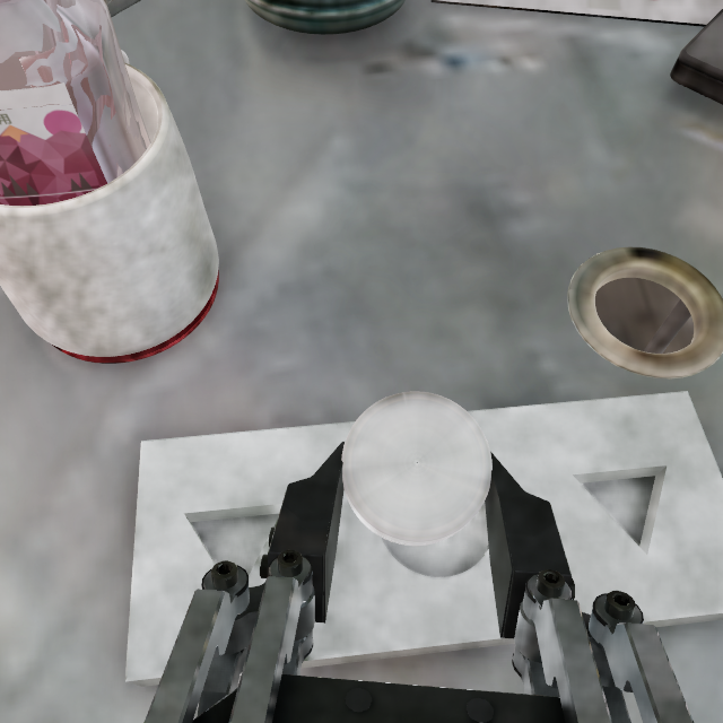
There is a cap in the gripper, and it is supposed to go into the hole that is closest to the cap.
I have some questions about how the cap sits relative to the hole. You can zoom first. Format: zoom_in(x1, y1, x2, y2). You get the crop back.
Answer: zoom_in(190, 290, 540, 640)
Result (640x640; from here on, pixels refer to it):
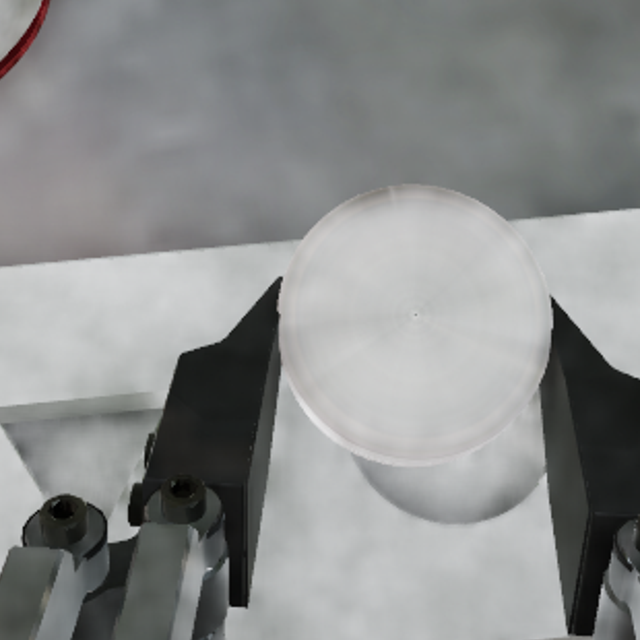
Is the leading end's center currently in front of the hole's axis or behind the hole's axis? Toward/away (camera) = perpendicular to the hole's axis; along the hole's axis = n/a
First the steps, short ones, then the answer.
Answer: Leading end at (409, 331), hole at (449, 414)
Gap along the axis ≈ 52.5 mm
Pushed straight in, it lands at (388, 426)
Its miss has a component of 30.7 px toward the viewer
Scale that way ≈ 4.81 px/mm
Offset = 30.7 / 4.81 = 6.4 mm
Final answer: In front
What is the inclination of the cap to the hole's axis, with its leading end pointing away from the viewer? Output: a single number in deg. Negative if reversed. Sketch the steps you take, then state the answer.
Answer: If it were straight, the cap would be seen about 22° from end-on
It's seen about 8° from end-on
Its top leans 22 - 8 = 14° toward the viewer, so its leading end points away from the viewer
Final answer: 14
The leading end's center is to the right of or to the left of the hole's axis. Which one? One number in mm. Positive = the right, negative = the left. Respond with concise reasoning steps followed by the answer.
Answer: Leading end at (409, 331), hole at (449, 414)
Gap along the axis ≈ 52.5 mm
Pushed straight in, it lands at (388, 426)
Its miss has a component of 55.9 px to the left
Scale that way ≈ 5.01 px/mm
Offset = 55.9 / 5.01 = 11.2 mm
Final answer: -11.2
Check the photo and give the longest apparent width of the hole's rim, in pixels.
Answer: 220
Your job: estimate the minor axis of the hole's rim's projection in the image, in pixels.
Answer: 205
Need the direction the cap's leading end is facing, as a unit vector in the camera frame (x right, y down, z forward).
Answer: [0.03, 0.30, 0.95]
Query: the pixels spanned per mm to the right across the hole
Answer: 5.0
